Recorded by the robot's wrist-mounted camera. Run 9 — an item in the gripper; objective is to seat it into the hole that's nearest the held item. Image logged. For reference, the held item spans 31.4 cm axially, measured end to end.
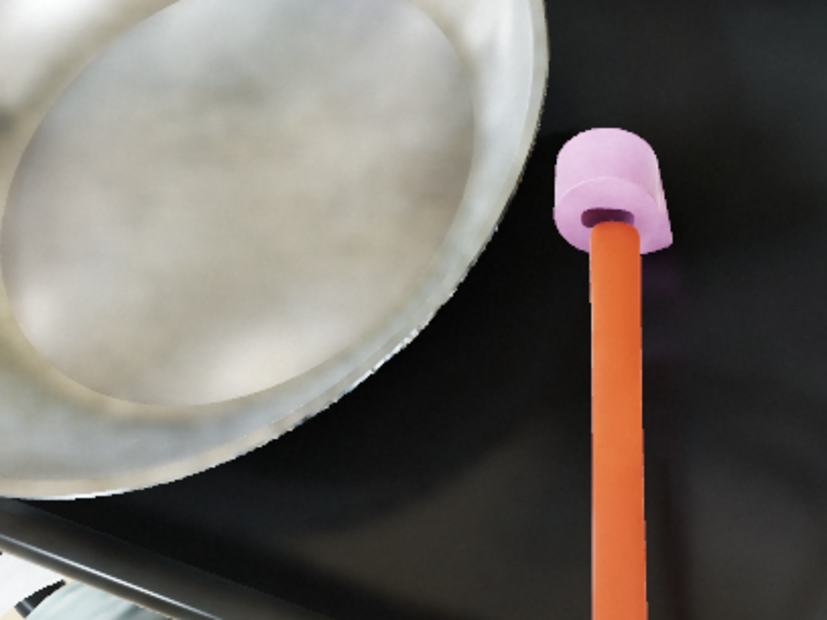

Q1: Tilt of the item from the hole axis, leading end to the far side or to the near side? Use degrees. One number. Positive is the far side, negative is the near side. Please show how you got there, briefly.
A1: If it were straight, the item would be seen about 45° from end-on
It's seen about 49° from end-on
Its rear end leans 49 - 45 = 4° to the far side, so its leading end points to the near side
=> -4
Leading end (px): (614,225)
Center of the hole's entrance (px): (607,219)
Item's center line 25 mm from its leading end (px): (615,287)
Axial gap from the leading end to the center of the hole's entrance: 2.8 mm
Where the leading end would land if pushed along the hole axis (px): (614,219)
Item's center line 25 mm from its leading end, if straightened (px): (615,284)
